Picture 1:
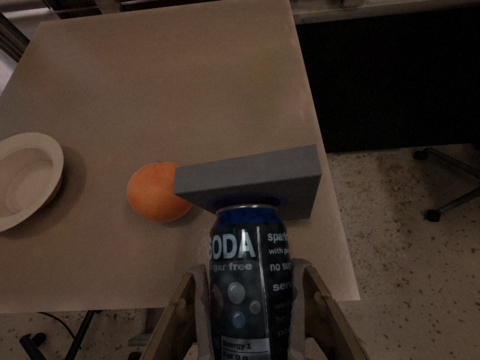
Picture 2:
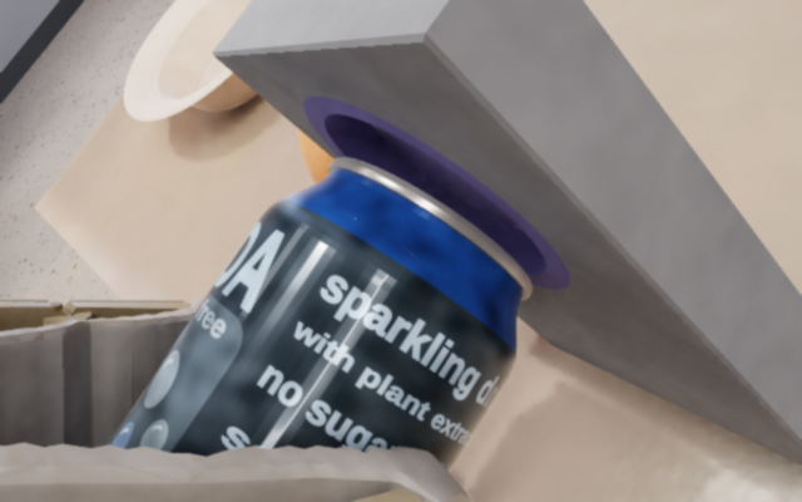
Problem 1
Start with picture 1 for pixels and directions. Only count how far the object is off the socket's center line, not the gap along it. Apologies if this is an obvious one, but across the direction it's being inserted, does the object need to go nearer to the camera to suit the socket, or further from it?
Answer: nearer
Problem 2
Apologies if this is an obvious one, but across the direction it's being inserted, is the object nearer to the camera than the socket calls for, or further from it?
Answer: further
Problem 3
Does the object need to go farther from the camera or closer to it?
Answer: Closer to the camera, by 5.2 mm.
